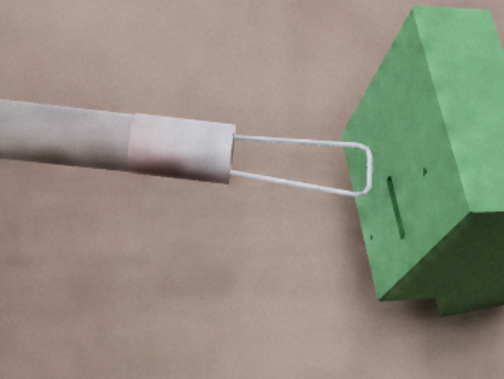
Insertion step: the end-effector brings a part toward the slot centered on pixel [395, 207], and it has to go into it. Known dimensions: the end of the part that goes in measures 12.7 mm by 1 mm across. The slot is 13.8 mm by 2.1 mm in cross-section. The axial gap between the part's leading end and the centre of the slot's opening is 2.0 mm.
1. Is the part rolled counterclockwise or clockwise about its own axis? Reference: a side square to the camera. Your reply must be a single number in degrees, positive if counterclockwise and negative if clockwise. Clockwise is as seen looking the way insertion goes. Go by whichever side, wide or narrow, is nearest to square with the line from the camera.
33
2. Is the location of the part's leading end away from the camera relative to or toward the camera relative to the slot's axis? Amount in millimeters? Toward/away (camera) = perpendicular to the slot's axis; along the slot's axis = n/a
6.6 mm away
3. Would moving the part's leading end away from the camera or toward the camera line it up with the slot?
toward
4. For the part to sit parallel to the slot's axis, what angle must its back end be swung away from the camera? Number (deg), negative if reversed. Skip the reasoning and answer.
-15
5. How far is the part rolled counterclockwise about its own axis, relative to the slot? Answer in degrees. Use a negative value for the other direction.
-1
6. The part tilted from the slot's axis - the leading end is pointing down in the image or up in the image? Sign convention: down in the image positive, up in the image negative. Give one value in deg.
7
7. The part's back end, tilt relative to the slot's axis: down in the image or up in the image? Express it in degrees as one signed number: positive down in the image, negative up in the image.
-7
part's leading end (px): (372, 171)
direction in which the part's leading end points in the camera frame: [0.99, 0.10, 0.03]
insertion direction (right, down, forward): [0.96, -0.06, 0.27]
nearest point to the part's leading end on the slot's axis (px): (386, 207)
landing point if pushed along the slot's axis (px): (381, 171)
